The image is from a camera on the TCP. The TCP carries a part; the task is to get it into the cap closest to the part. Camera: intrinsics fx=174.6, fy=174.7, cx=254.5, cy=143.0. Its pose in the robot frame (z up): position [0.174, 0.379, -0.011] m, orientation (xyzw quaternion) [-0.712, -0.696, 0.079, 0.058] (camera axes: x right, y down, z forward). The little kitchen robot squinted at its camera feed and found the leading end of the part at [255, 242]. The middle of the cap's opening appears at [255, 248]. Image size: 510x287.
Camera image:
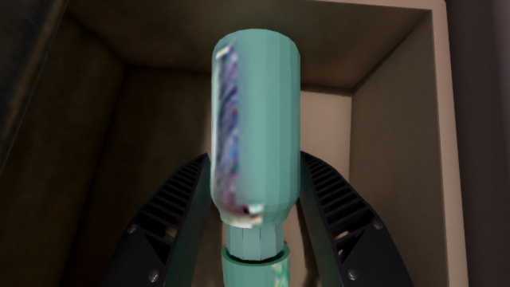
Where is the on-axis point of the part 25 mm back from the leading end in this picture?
[254, 200]
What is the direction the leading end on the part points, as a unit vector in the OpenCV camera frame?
[0.02, 1.00, -0.05]
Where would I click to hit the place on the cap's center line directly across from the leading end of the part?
[255, 242]
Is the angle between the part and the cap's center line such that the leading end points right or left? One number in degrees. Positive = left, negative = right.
-1
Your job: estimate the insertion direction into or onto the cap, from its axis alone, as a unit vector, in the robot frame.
[1.00, -0.01, -0.03]
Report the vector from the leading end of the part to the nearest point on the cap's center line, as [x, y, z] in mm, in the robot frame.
[0.0, 0.2, 0.1]
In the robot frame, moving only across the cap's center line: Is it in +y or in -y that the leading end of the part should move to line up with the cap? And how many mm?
0.2 mm +y
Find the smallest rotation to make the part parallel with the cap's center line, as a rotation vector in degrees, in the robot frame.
[0, -7, 0]
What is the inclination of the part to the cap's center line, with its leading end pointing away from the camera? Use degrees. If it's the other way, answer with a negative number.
+7
